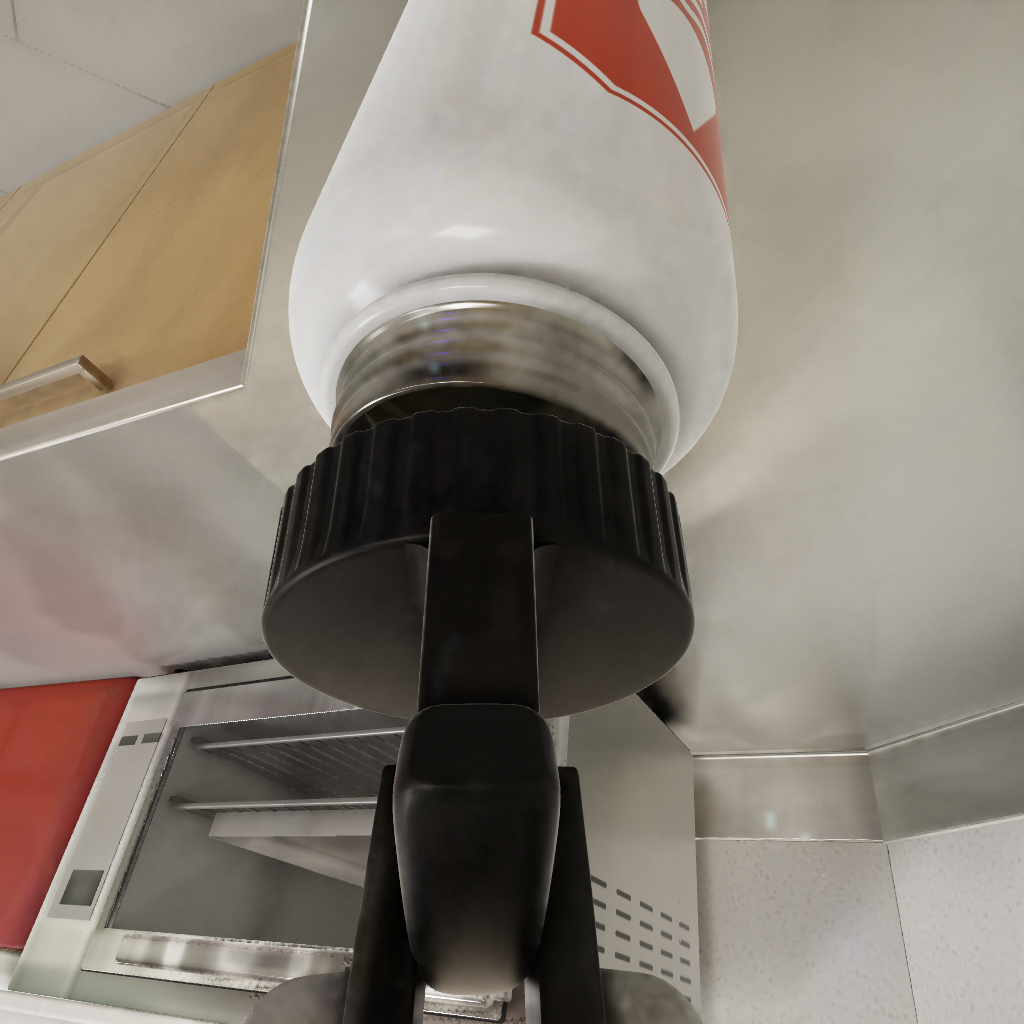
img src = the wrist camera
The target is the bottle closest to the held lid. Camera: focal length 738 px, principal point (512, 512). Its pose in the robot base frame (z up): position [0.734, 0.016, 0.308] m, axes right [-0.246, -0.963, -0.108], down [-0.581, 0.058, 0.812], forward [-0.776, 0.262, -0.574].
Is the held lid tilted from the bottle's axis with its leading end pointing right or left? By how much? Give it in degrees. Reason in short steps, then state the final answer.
Leading end at (481, 541)
50 mm back along its center line: (479, 843)
If it were straight, that would be at (434, 841)
The difference has a component of 44.5 px right
At about 7.23 px/mm, that's 44.5 / 7.23 = 6.2 mm
Its rear end leans asin(6.2 / 50) = 7° that way, so its leading end points left
Final answer: Left, 7°
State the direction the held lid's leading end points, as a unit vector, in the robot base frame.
[0.02, 0.12, -0.99]
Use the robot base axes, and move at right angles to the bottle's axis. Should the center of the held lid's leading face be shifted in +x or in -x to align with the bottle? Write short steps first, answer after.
Move right ≈ -0.3 mm, along [-0.36, -0.93, 0.00]
Move away from the camera ≈ -4.8 mm, along [-0.93, 0.36, 0.00]
x: -0.3 × -0.36 + -4.8 × -0.93 = 4.6 mm
Final answer: +x
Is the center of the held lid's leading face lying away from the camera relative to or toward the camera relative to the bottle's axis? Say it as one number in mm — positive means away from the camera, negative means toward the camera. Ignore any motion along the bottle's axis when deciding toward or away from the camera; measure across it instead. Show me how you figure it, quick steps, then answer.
Leading end at (481, 541), bottle at (486, 498)
Gap along the axis ≈ 6.0 mm
Pushed straight on, it lands at (485, 513)
Its miss has a component of 15.6 px away from the camera
Scale that way ≈ 3.21 px/mm
Offset = 15.6 / 3.21 = 4.9 mm
Final answer: 4.9
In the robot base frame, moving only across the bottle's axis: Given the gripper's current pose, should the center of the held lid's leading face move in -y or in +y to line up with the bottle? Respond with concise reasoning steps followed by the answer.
Move right ≈ -0.3 mm, along [-0.36, -0.93, 0.00]
Move away from the camera ≈ -4.8 mm, along [-0.93, 0.36, 0.00]
y: -0.3 × -0.93 + -4.8 × 0.36 = -1.4 mm
Final answer: -y
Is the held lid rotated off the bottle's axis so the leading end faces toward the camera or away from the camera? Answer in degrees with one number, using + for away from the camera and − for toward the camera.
1
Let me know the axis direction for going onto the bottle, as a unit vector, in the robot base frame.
[0.00, 0.00, -1.00]
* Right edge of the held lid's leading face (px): (670, 550)
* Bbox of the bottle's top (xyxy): [328, 380, 652, 580]
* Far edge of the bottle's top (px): (474, 578)
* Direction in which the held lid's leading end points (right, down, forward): [-0.02, -0.81, 0.58]
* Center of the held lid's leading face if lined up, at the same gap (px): (482, 525)
